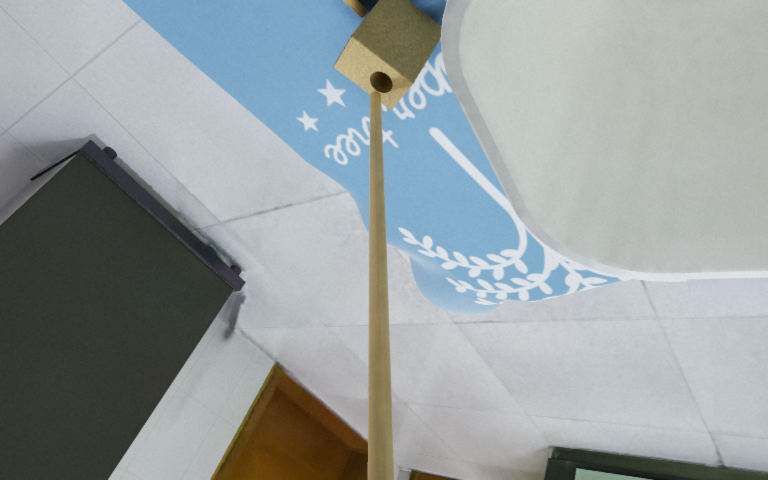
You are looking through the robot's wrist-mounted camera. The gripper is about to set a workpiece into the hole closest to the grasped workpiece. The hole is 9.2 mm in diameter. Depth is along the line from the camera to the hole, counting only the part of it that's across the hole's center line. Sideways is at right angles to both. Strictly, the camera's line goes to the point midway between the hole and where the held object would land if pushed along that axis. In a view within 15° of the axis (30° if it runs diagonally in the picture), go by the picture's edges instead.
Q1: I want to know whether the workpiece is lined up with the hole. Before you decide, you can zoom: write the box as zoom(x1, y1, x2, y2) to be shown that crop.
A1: zoom(320, 50, 420, 150)
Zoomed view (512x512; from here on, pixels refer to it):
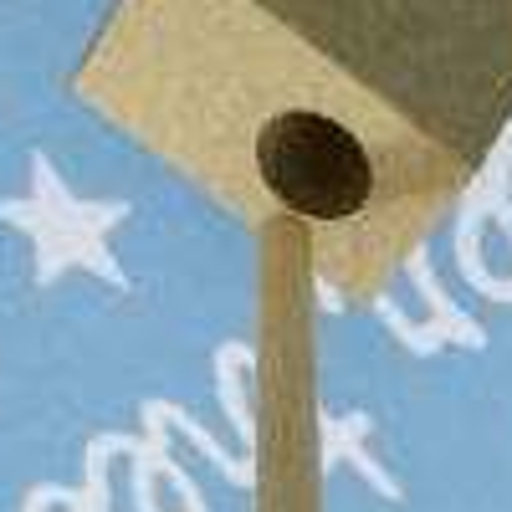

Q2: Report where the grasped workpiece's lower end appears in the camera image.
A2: (284, 231)

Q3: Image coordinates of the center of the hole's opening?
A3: (313, 165)

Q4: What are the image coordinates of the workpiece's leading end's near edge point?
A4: (296, 209)

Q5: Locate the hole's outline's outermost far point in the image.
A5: (287, 205)

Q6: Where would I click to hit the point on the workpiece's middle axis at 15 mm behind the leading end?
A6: (286, 361)

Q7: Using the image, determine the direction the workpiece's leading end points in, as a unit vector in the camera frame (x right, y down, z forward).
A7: [-0.02, -0.78, 0.63]

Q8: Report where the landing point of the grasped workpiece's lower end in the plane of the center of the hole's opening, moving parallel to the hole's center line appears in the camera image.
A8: (307, 196)

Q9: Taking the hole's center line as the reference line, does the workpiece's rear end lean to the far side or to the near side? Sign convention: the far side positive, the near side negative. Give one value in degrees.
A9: -12

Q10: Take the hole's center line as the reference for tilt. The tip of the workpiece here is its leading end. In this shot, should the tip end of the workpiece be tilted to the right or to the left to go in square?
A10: It should be tilted to the right.

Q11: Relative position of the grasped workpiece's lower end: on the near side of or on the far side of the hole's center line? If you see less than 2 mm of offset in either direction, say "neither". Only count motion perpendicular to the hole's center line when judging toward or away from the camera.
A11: Far side
